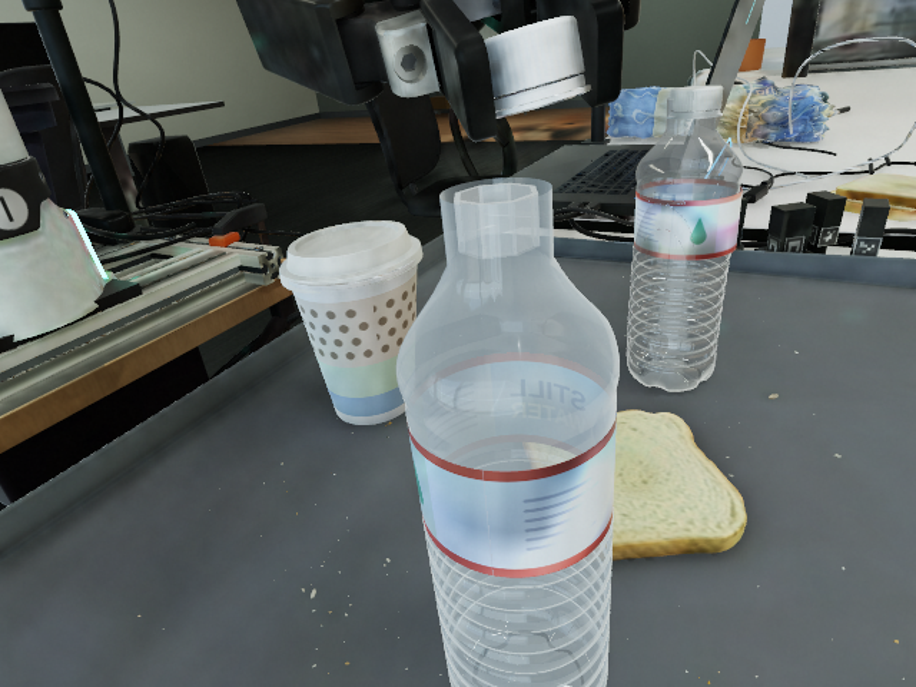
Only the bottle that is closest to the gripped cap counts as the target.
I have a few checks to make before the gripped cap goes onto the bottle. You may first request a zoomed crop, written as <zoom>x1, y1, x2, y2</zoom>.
<zoom>380, 0, 660, 280</zoom>
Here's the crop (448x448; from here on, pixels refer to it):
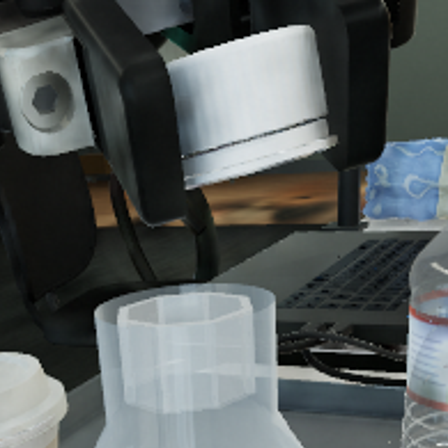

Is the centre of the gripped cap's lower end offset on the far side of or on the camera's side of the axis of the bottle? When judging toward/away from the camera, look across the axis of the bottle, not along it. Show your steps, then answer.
Lower end at [247, 170], bottle at [184, 308]
Gap along the axis ≈ 17.8 mm
Pushed straight on, it lands at [251, 289]
Its miss has a component of 13.4 px away from the camera
Scale that way ≈ 1.49 px/mm
Offset = 13.4 / 1.49 = 9.0 mm
Answer: far side

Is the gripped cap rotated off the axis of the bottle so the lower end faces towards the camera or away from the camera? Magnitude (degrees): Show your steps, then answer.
If it were straight, the gripped cap would be seen about 84° from end-on
It's seen about 88° from end-on
Its top leans 88 - 84 = 4° away from the camera, so its lower end points towards the camera
Answer: towards, 4°

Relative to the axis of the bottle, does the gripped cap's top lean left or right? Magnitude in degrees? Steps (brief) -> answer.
Lower end at [247, 170]
10 mm back along its center line: [233, 99]
If it were straight, that would be at [245, 96]
The difference has a component of 12.0 px left
At about 6.95 px/mm, that's 12.0 / 6.95 = 1.7 mm
Its top leans asin(1.7 / 10) = 10° that way, so its lower end points right
Answer: left, 10°

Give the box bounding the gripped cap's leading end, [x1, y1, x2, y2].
[159, 144, 340, 195]

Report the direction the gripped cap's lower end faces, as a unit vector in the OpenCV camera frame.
[0.26, 0.89, 0.38]
